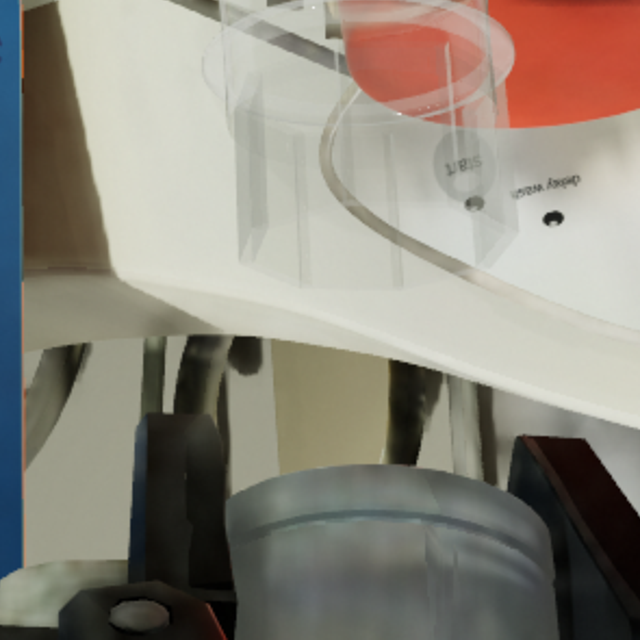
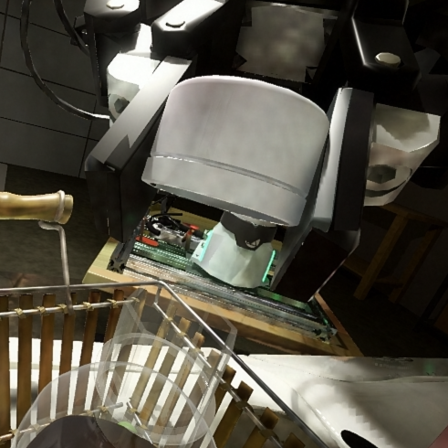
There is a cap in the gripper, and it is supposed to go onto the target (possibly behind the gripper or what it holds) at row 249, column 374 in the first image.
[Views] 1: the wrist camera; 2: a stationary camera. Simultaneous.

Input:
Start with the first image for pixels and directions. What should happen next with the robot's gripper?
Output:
Tilt the cap's tail end 15° away from the camera, pivoting on its leading end. Move the cap 1.7 mm right and 2.6 mm toward the camera. Then push it straight on.

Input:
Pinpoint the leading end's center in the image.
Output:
(373, 543)

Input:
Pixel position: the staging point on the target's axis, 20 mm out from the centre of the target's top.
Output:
(387, 457)

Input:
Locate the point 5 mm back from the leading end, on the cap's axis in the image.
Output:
(376, 596)

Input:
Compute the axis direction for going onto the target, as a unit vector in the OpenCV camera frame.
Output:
[0.00, -0.93, 0.38]

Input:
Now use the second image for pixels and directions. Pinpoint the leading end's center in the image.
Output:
(215, 203)

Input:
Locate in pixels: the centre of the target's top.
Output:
(181, 315)

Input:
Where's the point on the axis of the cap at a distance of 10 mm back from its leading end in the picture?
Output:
(231, 154)

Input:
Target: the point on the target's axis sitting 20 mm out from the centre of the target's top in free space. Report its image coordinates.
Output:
(211, 235)

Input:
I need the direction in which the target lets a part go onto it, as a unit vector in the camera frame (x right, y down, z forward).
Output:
[-0.27, 0.91, 0.31]

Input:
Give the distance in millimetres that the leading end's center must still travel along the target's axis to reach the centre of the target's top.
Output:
27.2 mm

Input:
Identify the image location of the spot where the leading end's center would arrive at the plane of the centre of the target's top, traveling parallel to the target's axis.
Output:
(172, 319)

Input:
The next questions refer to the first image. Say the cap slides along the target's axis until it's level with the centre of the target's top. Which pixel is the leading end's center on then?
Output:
(356, 258)
